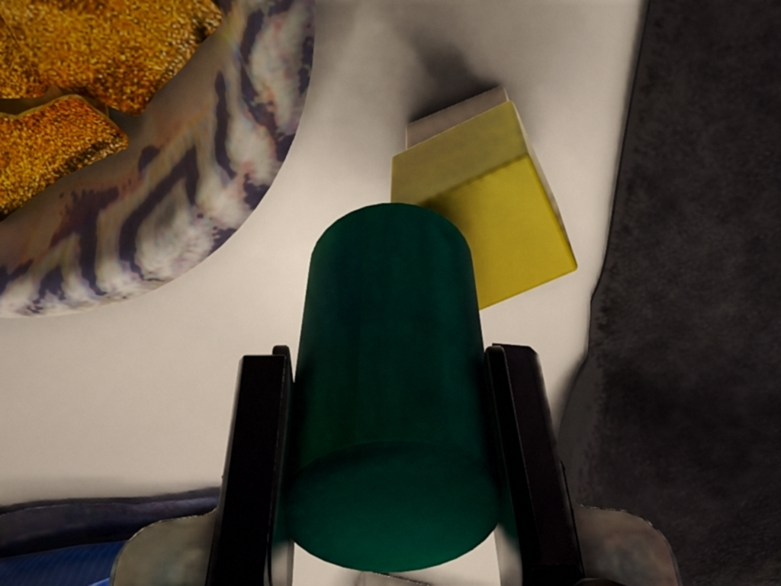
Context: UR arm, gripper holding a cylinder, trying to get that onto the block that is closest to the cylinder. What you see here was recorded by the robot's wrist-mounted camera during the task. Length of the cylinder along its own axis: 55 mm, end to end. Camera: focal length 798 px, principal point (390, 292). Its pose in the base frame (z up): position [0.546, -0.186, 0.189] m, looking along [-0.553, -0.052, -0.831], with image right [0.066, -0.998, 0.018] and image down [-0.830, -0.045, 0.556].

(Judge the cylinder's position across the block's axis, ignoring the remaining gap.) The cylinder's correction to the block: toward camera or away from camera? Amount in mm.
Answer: Away from camera, 4.0 mm.

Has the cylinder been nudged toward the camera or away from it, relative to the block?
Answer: Toward it

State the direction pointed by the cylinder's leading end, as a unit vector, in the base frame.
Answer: [0.11, 0.00, -0.99]

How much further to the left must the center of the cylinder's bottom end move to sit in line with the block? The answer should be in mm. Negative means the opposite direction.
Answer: -18.9

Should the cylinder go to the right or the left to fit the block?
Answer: It should go to the right.

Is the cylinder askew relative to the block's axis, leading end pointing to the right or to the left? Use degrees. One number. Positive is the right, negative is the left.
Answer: 1

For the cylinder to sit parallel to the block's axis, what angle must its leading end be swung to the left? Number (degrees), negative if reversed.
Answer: 1

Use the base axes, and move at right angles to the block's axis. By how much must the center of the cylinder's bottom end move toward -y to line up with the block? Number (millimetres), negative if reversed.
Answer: 19.3

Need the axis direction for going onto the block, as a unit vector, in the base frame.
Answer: [0.00, 0.00, -1.00]

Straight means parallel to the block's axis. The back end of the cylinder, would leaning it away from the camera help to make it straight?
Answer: No

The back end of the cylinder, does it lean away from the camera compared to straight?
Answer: Yes

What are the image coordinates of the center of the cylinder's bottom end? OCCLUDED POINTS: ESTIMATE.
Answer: (390, 267)

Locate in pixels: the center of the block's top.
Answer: (486, 245)

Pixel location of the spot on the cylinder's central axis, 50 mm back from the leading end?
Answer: (396, 487)

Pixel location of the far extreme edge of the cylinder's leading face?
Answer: (402, 327)

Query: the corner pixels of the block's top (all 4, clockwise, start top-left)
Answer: (387, 215), (530, 153), (579, 273), (447, 325)

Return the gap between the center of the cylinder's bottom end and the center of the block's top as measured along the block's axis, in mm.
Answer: 10.1 mm

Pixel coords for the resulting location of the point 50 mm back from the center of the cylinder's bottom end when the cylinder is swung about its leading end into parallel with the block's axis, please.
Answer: (397, 461)

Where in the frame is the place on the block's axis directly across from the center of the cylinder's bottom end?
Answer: (492, 272)

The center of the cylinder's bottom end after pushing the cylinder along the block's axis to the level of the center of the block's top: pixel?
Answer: (389, 241)

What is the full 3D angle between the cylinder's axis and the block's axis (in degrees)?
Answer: 6°
